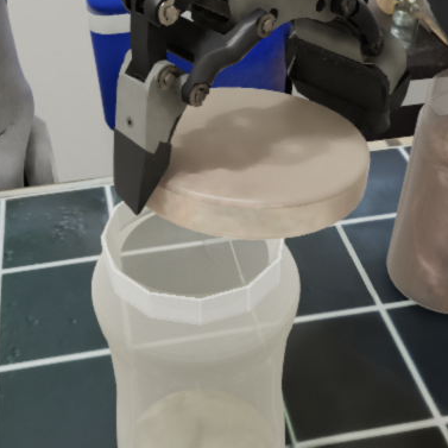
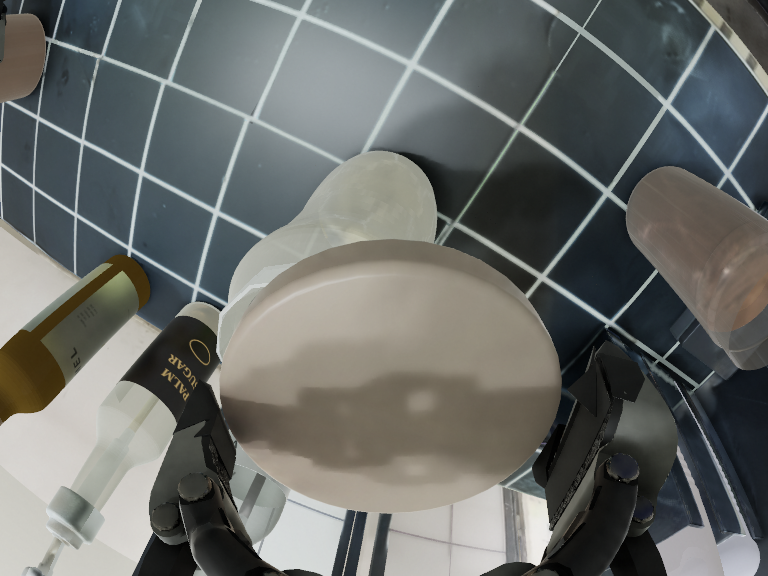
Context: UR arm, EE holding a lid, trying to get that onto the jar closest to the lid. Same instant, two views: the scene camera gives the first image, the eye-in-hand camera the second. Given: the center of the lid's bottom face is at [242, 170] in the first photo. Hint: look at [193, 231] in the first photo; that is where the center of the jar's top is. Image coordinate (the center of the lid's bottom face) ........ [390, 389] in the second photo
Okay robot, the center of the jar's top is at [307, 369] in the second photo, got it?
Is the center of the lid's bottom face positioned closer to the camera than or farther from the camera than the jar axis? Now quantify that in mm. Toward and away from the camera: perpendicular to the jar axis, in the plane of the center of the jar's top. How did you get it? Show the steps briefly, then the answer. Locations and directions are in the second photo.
The second photo: leading end at [390, 389], jar at [307, 369]
The first photo: leading end at [242, 170], jar at [193, 231]
Let g be the gap along the axis, d the offset away from the second photo's camera, and s the offset to the right in the second photo
s ≈ 30.3 mm
In the second photo it looks -4.4 mm out along the axis: 0.72 g + 0.69 d - 0.1 s = -4.4
In the first photo it looks 26.0 mm out along the axis: 0.74 g - 0.63 d + 0.25 s = 26.0
Solving: g = 12.3 mm, d = -14.8 mm
Answer: closer, 14.8 mm
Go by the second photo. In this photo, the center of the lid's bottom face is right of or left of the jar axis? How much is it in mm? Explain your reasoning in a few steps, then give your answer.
Leading end at [390, 389], jar at [307, 369]
Gap along the axis ≈ 12.3 mm
Pushed straight on, it lands at [394, 365]
Its miss has a component of 82.6 px right
Scale that way ≈ 2.73 px/mm
Offset = 82.6 / 2.73 = 30.3 mm
Answer: right, 30.3 mm
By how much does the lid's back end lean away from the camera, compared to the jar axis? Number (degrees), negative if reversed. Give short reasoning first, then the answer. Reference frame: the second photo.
Leading end at [390, 389]
10 mm back along its center line: [390, 410]
If it were straight, that would be at [386, 411]
The difference has a component of 1.8 px closer to the camera
At about 2.12 px/mm, that's 1.8 / 2.12 = 0.8 mm
Its back end leans asin(0.8 / 10) = 5° that way, so its leading end points farther from the camera
Answer: -5
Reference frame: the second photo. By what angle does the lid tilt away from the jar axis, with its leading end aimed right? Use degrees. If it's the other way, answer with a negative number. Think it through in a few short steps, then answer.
Leading end at [390, 389]
10 mm back along its center line: [390, 410]
If it were straight, that would be at [386, 411]
The difference has a component of 3.3 px right
At about 3.17 px/mm, that's 3.3 / 3.17 = 1.0 mm
Its back end leans asin(1.0 / 10) = 6° that way, so its leading end points left
Answer: -6
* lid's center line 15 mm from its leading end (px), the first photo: [245, 141]
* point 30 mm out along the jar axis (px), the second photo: [282, 429]
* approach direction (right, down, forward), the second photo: [0.13, -0.50, 0.86]
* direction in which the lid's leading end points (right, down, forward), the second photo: [0.01, -0.45, 0.89]
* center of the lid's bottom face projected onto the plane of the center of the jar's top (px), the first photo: [242, 192]
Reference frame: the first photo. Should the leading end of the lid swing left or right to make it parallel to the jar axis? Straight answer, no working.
right
